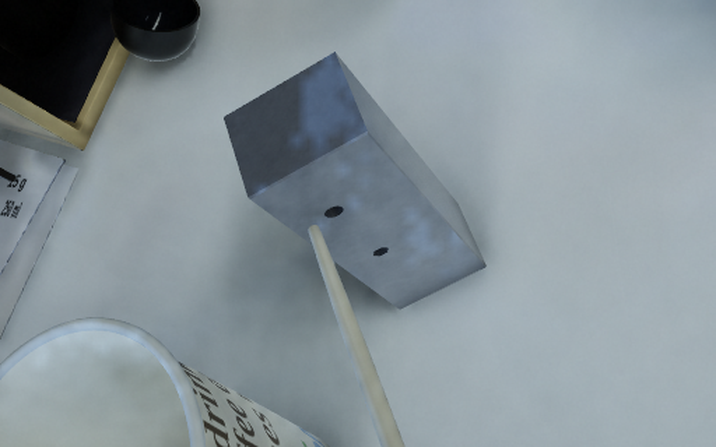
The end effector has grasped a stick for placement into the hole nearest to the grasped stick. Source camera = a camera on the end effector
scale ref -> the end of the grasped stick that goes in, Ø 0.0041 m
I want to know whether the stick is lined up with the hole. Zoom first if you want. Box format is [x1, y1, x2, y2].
[240, 160, 380, 300]
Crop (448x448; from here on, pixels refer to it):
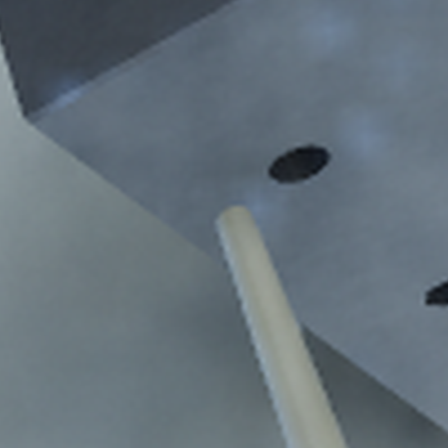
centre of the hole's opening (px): [299, 164]
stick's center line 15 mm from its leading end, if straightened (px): [282, 360]
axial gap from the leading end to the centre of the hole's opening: 2.9 mm
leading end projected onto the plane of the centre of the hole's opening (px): [224, 190]
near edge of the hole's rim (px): [294, 148]
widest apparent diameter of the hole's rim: 64 px
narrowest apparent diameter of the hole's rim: 33 px

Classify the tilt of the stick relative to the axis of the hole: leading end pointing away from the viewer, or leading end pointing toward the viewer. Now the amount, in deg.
away, 12 deg

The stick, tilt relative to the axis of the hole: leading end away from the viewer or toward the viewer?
away
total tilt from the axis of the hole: 12 deg
